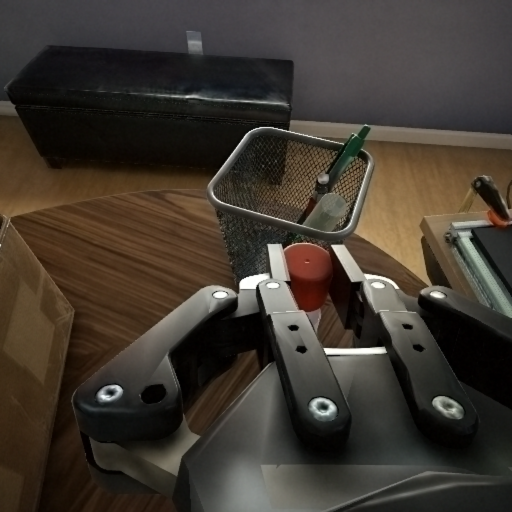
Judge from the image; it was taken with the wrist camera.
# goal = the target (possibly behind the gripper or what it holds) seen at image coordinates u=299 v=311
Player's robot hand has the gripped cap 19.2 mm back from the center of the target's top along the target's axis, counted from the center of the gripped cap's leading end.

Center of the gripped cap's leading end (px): (300, 291)
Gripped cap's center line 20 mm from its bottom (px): (306, 263)
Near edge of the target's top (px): (294, 330)
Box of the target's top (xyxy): [277, 293, 321, 331]
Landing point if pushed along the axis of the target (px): (296, 311)
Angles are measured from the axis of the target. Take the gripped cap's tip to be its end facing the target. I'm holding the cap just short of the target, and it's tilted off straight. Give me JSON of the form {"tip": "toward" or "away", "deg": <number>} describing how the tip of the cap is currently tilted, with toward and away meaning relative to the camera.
{"tip": "toward", "deg": 5}
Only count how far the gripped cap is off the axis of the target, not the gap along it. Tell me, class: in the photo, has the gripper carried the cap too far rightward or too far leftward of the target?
It has carried it too far leftward.
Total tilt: 6°
